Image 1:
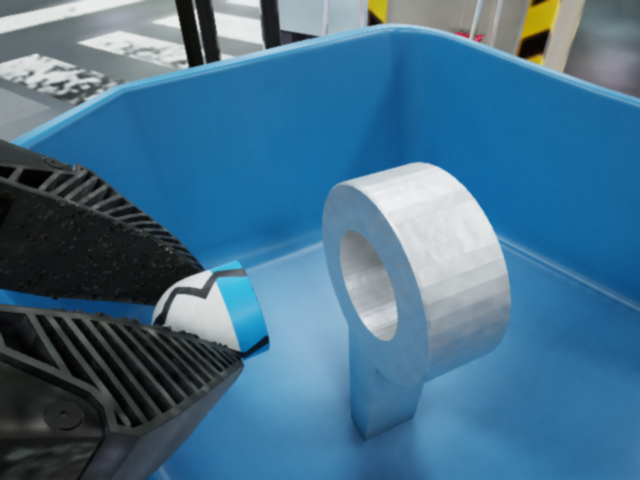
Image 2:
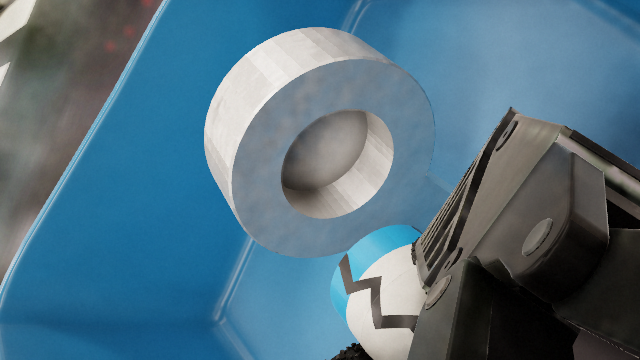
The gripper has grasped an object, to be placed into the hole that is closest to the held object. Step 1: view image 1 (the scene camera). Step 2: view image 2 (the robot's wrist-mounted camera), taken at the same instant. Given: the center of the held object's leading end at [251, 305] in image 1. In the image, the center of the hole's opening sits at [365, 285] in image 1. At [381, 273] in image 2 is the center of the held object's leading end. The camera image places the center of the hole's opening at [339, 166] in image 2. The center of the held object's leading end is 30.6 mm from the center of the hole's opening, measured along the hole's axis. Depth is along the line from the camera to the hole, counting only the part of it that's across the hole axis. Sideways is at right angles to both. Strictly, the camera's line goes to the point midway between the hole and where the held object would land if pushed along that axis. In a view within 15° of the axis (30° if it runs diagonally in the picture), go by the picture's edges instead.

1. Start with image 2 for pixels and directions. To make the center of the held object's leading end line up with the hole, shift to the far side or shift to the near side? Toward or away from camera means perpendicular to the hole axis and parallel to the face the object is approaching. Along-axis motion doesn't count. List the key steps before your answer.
Image 2: leading end at [381, 273], hole at [339, 166]
Image 1: leading end at [251, 305], hole at [365, 285]
Let g be the gap along the axis, d the offset away from image 2's camera, and s the offset to the right in image 2
s ≈ -9.1 mm
In image 2 it looks 25.1 mm out along the axis: 0.63 g + 0.77 d + 0.03 s = 25.1
In image 1 it looks 32.3 mm out along the axis: 0.93 g + 0.35 d - 0.13 s = 32.3
Solving: g = 30.4 mm, d = 8.1 mm
Answer: near side
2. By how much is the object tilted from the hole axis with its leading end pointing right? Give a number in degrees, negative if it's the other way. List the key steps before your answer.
Leading end at [381, 273]
10 mm back along its center line: [404, 300]
If it were straight, that would be at [403, 301]
The difference has a component of 1.7 px right
At about 4.55 px/mm, that's 1.7 / 4.55 = 0.4 mm
Its tail end leans asin(0.4 / 10) = 2° that way, so its leading end points left
Answer: -2
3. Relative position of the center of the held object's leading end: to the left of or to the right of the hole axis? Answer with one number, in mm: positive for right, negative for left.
-9.1
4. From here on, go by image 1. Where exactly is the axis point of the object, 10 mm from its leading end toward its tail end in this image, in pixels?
[217, 318]
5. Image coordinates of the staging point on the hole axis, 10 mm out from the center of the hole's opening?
[334, 296]
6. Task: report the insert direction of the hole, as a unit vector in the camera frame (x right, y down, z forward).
[0.91, -0.28, 0.31]
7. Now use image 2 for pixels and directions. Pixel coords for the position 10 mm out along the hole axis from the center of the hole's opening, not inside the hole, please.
[356, 184]
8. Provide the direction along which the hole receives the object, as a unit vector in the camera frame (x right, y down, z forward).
[-0.40, -0.49, 0.77]
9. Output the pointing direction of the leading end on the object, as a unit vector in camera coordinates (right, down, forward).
[-0.43, -0.47, 0.77]
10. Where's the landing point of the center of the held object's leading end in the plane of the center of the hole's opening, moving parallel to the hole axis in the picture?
[327, 205]
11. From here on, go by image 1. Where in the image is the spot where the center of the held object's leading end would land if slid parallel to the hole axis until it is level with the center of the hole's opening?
[347, 272]
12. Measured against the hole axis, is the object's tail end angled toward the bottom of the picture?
yes
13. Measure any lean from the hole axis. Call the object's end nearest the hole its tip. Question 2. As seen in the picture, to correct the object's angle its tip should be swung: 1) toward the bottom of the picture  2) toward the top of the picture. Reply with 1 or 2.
1
